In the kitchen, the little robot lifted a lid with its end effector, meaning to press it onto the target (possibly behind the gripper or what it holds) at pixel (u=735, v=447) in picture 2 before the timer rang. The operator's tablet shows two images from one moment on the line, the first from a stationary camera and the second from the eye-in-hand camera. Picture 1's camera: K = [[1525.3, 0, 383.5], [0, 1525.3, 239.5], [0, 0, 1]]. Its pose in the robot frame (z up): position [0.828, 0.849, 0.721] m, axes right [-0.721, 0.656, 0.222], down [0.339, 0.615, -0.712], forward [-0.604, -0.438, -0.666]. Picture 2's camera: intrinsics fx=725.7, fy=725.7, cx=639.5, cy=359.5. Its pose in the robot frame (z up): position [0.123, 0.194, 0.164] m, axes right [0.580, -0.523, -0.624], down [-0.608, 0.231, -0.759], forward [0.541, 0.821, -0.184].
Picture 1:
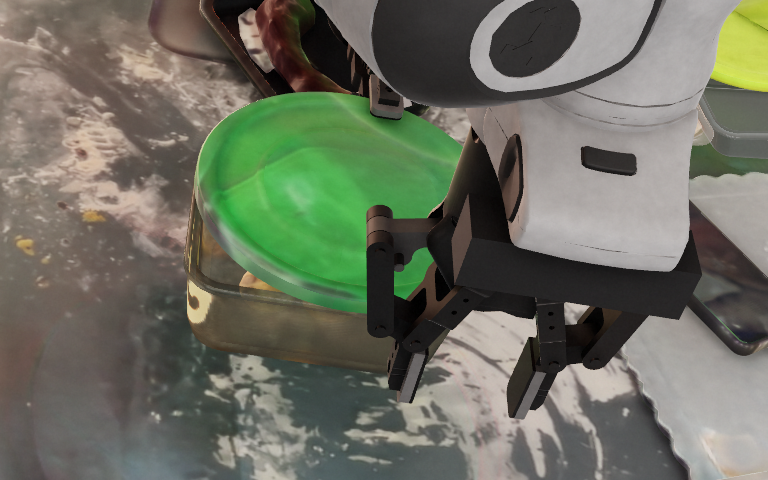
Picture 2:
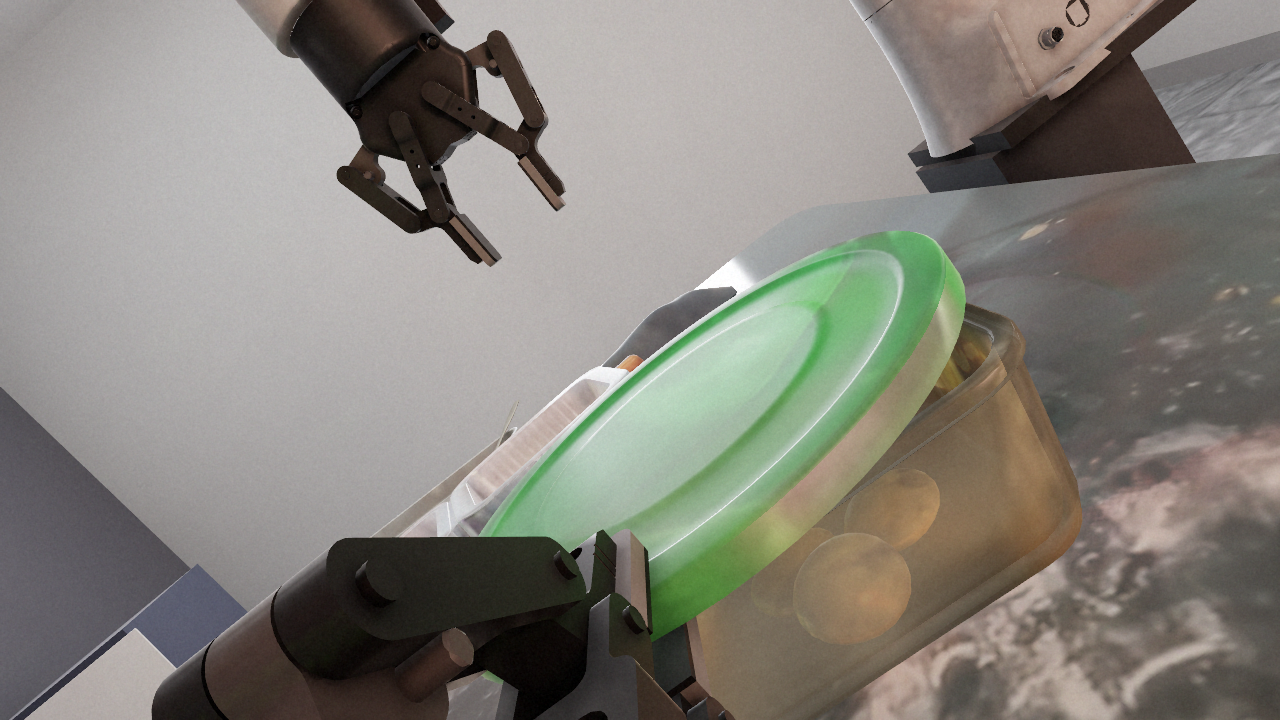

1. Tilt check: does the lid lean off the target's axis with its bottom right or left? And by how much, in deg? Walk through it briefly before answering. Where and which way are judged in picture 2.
Bottom at [690, 436]
10 mm back along its center line: [672, 414]
If it were straight, that would be at [672, 414]
The difference has a component of 0.0 px right
At about 2.95 px/mm, that's 0.0 / 2.95 = 0.0 mm
Its rear end leans asin(0.0 / 10) = 0° that way
Final answer: 0°
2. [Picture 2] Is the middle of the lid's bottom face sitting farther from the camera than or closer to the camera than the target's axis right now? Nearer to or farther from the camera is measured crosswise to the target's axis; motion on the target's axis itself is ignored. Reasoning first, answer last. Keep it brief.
Picture 2: bottom at [690, 436], target at [735, 447]
Picture 1: bottom at [348, 201], target at [330, 231]
Let g be the gap along the axis, d the offset away from picture 2's camera, and s the offset to the right in picture 2
s ≈ -9.8 mm
In picture 2 it looks 12.5 mm out along the axis: 0.94 g + 0.35 d + 0.01 s = 12.5
In picture 1 it looks 21.8 mm out along the axis: 0.74 g - 0.64 d - 0.2 s = 21.8
Solving: g = 17.4 mm, d = -10.8 mm
Final answer: closer
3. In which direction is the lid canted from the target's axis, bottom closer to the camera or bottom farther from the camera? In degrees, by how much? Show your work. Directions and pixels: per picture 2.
Bottom at [690, 436]
10 mm back along its center line: [672, 414]
If it were straight, that would be at [672, 414]
The difference has a component of 0.1 px closer to the camera
At about 0.8 px/mm, that's 0.1 / 0.8 = 0.1 mm
Its rear end leans asin(0.1 / 10) = 1° that way, so its bottom points farther from the camera
Final answer: farther, 1°
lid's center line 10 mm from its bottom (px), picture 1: [351, 189]
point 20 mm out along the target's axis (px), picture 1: [336, 208]
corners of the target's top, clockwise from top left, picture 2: [563, 510], [881, 270], [1054, 330], [516, 713]
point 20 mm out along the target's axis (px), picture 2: [701, 405]
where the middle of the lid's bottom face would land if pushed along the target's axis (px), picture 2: [721, 473]
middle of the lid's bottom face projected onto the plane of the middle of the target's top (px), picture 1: [343, 220]
